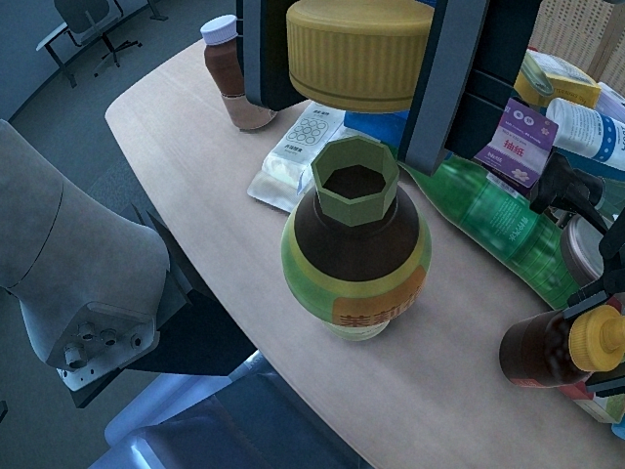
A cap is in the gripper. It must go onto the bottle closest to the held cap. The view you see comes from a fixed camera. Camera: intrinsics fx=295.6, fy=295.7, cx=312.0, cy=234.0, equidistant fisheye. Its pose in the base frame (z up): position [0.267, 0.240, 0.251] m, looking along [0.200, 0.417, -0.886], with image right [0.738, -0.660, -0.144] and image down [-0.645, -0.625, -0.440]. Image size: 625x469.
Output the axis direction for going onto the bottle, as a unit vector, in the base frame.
[0.00, 0.00, -1.00]

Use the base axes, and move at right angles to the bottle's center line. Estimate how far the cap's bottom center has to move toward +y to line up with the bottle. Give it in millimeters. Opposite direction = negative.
2.3

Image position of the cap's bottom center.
[364, 76]

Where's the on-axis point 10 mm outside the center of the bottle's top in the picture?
[353, 143]

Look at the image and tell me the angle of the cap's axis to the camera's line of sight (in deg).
63°

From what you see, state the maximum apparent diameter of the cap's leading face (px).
148 px

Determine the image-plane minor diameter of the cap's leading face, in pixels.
66 px

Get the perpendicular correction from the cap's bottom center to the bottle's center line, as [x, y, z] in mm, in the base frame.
[-2.5, 2.3, 0.0]

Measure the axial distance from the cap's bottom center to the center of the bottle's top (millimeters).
31.2 mm

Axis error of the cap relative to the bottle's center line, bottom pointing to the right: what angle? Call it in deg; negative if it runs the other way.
-4

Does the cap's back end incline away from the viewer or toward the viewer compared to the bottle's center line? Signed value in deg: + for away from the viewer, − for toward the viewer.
7

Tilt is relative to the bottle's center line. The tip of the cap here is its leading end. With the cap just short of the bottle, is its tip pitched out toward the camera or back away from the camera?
Out toward the camera

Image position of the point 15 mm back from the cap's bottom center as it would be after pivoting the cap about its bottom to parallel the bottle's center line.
[361, 13]

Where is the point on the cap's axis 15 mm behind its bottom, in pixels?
[366, 10]

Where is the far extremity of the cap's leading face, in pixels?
[361, 49]

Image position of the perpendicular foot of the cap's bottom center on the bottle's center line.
[348, 77]

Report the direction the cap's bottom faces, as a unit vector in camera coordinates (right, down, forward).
[0.07, 0.54, 0.84]
